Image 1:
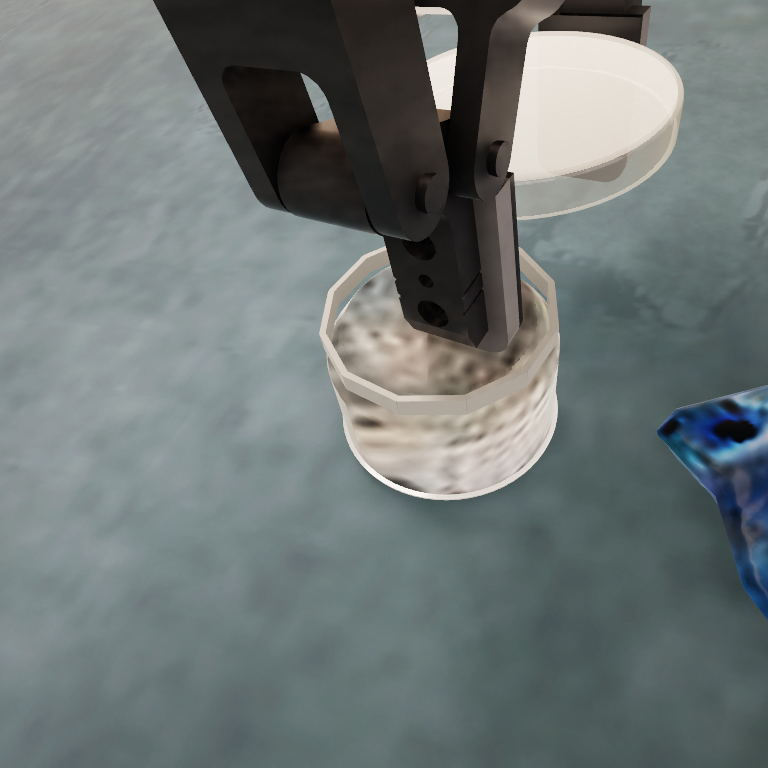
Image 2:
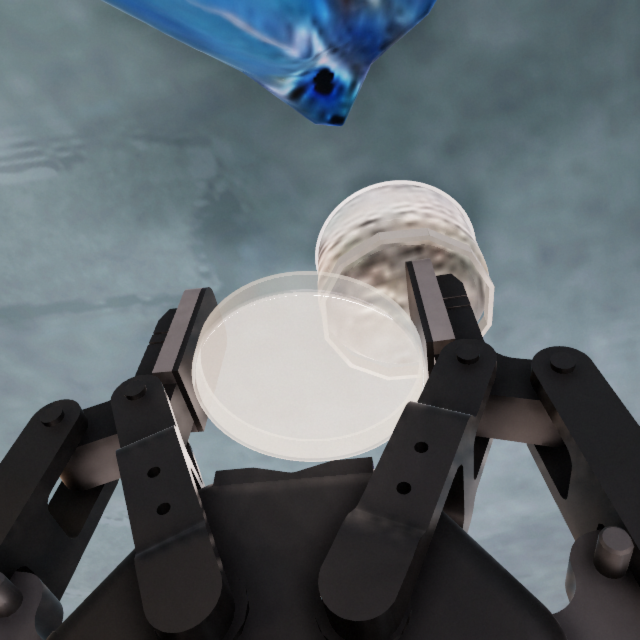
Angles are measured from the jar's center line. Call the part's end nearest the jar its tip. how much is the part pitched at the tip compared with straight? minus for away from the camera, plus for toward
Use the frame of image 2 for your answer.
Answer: +3°
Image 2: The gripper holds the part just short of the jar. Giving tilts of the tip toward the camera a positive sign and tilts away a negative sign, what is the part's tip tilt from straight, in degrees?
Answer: +3°
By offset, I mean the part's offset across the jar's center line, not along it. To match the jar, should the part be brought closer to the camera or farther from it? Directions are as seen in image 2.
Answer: Farther
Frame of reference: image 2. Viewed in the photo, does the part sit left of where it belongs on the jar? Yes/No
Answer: Yes
